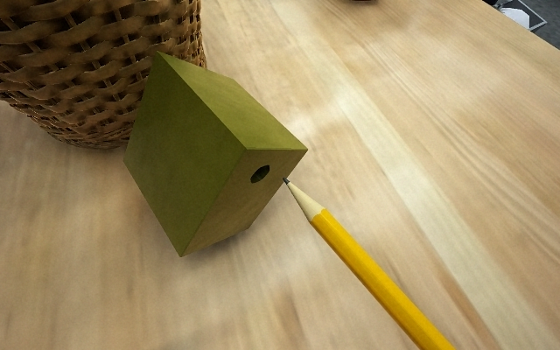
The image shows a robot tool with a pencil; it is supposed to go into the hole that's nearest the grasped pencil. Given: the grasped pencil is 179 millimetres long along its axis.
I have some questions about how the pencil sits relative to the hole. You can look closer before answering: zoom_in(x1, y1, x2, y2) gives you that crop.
zoom_in(230, 150, 340, 260)
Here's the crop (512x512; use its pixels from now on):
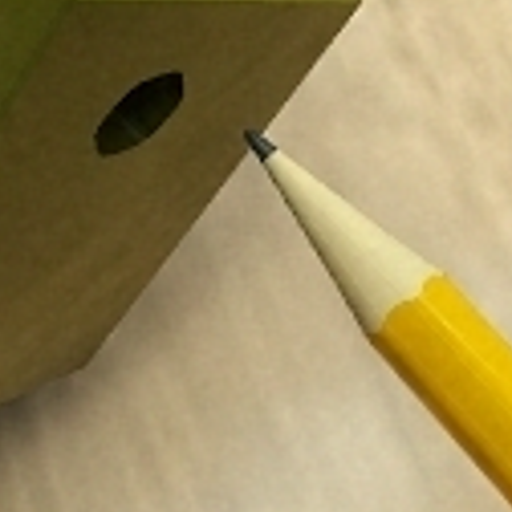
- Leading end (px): [245, 129]
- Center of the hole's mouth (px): [140, 114]
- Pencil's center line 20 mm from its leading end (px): [421, 325]
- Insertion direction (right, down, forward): [-0.64, -0.68, 0.35]
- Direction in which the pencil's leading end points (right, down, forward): [-0.64, -0.71, 0.30]
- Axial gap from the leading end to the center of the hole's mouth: 0.006 m
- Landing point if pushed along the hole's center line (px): [195, 76]
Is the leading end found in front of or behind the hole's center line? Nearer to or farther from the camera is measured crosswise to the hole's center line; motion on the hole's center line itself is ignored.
Behind
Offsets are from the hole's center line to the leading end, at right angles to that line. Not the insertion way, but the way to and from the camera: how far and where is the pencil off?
2 mm too far from the camera
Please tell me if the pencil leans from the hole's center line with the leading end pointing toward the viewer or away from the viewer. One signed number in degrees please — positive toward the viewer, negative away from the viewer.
3.5
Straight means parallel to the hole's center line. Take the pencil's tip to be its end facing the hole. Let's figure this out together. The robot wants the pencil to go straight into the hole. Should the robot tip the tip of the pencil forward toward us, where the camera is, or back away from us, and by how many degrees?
Back away from us, 3.5 degrees.
